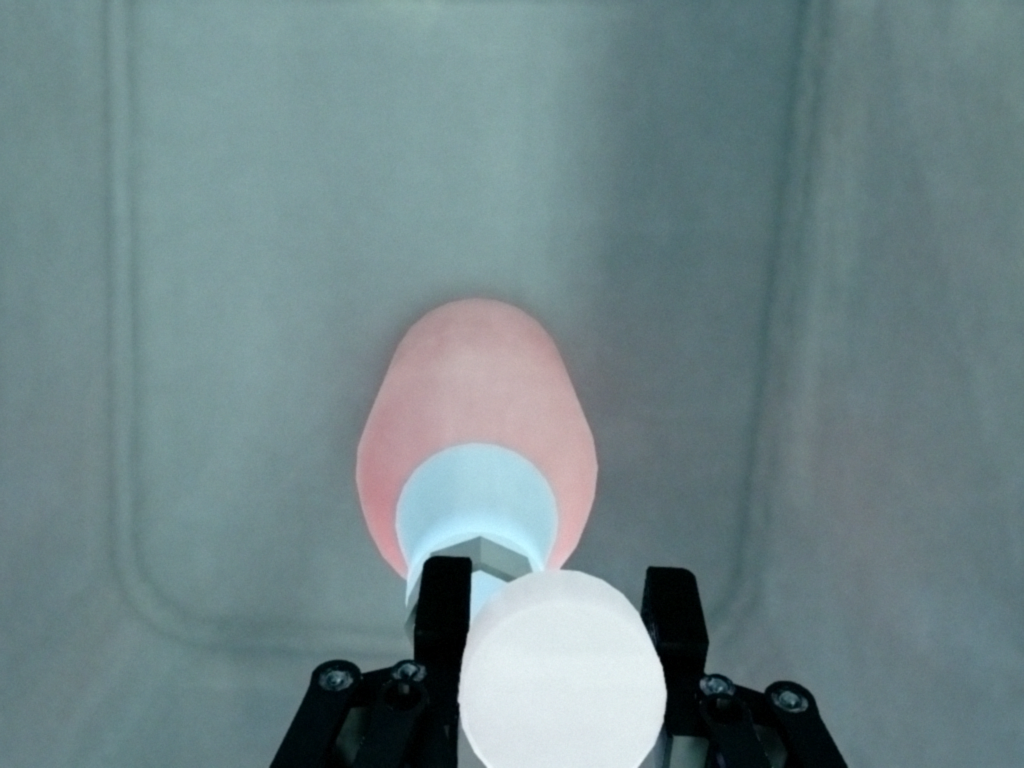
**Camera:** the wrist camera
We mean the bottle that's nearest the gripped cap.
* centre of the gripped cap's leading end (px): (557, 662)
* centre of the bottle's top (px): (476, 630)
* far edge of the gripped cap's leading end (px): (564, 755)
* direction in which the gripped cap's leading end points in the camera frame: [-0.01, -0.07, 1.00]
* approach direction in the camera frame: [-0.03, -0.21, 0.98]
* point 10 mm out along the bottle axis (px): (476, 657)
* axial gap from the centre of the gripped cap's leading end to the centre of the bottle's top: 15 mm
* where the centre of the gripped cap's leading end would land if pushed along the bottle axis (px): (551, 622)
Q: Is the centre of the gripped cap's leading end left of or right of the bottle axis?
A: right
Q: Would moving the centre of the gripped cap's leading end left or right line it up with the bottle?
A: left
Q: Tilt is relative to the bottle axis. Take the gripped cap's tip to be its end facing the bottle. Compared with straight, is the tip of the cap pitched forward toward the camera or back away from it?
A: The tip is pitched back away from the camera.
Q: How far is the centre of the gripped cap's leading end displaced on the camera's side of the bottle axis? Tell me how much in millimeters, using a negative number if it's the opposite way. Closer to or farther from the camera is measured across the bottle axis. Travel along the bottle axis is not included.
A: 0
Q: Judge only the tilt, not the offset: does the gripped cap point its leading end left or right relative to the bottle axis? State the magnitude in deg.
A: right, 1 deg
